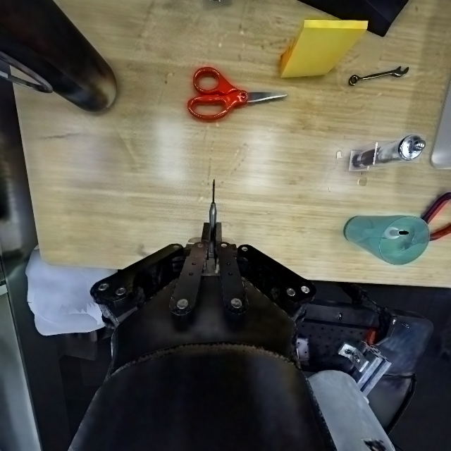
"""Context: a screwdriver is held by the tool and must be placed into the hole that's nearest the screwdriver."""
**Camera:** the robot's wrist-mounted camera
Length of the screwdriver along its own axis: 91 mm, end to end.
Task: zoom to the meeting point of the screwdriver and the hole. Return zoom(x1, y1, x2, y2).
zoom(180, 200, 280, 300)
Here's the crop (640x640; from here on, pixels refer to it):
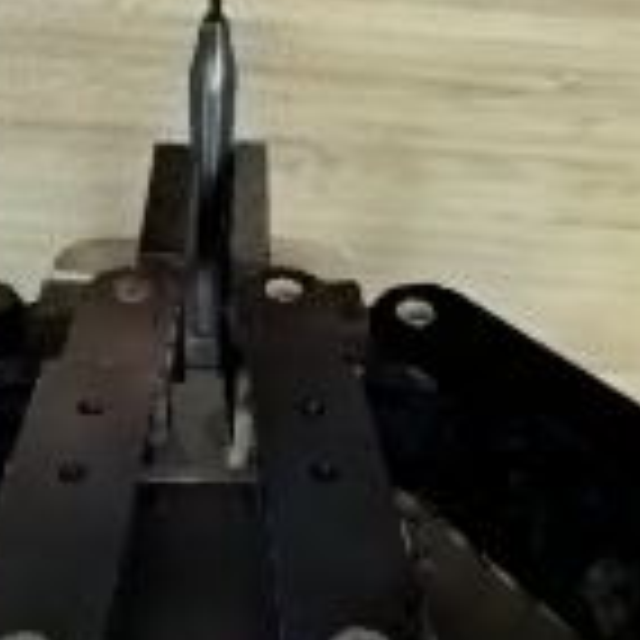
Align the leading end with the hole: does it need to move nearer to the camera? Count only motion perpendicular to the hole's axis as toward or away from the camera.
no
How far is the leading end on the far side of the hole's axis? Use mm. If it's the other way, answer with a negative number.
-7.8
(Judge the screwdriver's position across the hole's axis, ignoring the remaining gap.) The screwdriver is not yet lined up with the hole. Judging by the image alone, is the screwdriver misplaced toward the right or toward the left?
Toward the left
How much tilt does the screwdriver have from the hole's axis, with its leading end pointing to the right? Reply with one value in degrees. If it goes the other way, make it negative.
-8
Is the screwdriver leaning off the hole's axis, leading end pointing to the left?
yes
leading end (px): (205, 357)
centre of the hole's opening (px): (240, 423)
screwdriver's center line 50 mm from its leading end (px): (212, 121)
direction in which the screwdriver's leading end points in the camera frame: [-0.07, 0.86, 0.50]
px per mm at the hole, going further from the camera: 3.5
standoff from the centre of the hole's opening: 26.1 mm
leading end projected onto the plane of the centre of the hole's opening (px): (221, 455)
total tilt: 8°
